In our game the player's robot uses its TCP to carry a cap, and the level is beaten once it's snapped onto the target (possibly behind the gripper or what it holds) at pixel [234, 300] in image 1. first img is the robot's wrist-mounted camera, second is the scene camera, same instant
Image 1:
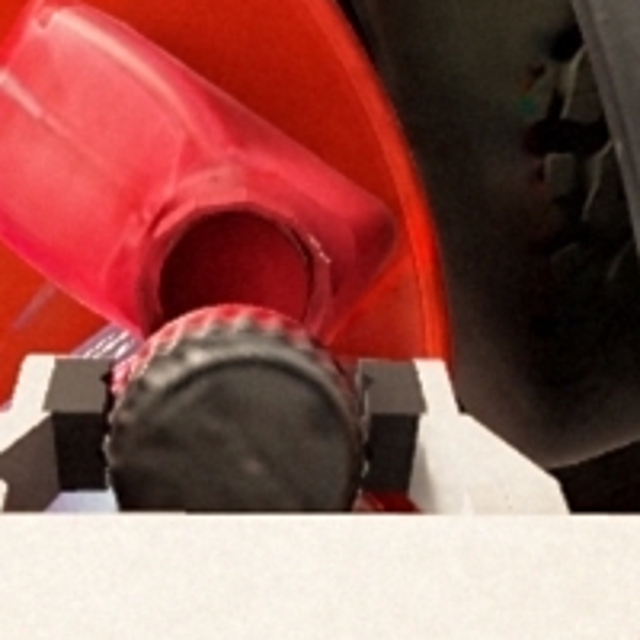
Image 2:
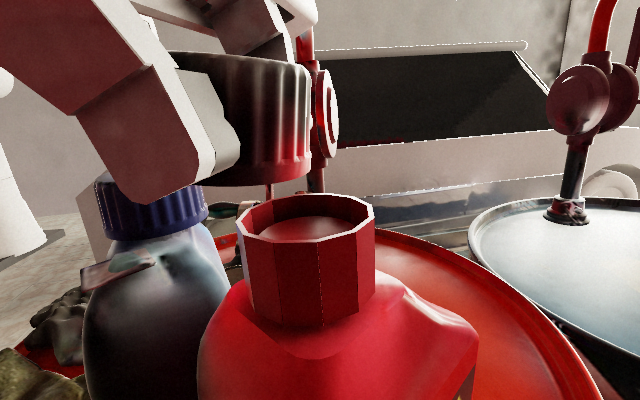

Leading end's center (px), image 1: [235, 426]
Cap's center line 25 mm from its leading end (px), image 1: [236, 459]
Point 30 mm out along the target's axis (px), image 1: [236, 340]
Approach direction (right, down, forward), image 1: [-0.05, -0.25, 0.97]
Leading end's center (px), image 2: [231, 163]
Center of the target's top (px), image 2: [305, 212]
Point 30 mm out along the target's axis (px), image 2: [296, 101]
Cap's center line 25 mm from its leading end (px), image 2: [229, 67]
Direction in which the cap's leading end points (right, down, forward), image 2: [-0.07, 0.94, 0.33]
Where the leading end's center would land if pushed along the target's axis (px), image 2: [239, 212]
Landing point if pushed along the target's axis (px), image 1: [234, 400]
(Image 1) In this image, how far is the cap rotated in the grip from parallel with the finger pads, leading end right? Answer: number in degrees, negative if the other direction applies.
+0.5
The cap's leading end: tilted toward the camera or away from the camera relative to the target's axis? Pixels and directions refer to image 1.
Away
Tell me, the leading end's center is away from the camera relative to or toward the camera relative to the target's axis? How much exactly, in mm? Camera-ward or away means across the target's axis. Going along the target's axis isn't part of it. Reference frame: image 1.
Away, 20.3 mm
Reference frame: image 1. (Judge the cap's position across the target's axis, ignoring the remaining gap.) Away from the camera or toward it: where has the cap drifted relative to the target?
Away from it
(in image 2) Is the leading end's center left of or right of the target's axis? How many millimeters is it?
Left, 18.7 mm
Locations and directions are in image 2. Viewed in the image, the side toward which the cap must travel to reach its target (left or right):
Right
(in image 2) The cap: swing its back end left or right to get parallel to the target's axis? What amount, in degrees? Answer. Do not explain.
Left, 7.3°
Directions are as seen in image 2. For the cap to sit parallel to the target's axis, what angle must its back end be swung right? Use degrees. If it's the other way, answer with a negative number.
-7.3
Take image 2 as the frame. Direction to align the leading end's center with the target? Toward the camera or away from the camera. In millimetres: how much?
Toward, 7.9 mm
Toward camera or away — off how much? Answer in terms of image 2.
7.9 mm away from the camera.
